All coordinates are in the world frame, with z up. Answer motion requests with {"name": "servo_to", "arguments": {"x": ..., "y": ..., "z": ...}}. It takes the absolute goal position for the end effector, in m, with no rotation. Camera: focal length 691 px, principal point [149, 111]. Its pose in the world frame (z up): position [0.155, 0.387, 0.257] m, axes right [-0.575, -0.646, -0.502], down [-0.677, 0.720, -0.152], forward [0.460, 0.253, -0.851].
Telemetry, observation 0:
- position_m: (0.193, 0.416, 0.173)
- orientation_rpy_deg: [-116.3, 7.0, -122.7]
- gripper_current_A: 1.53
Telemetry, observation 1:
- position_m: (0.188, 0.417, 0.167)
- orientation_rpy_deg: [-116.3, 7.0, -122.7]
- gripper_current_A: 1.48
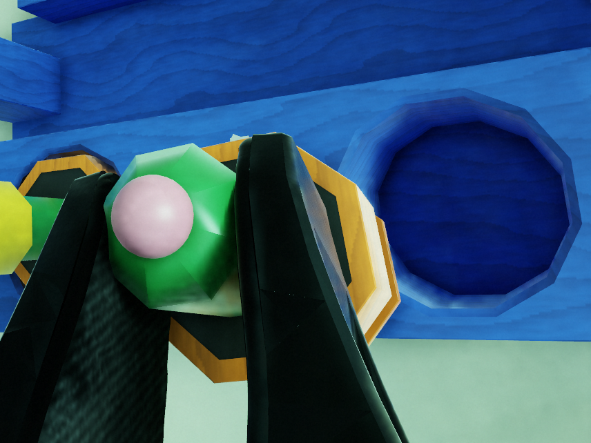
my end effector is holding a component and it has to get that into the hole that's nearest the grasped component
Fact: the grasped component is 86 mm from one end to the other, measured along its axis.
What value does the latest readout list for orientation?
[-116.3, 7.0, -122.7]
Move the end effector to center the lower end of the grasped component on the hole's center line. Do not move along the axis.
{"name": "servo_to", "arguments": {"x": 0.179, "y": 0.384, "z": 0.167}}
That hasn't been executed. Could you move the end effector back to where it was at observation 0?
{"name": "servo_to", "arguments": {"x": 0.193, "y": 0.416, "z": 0.173}}
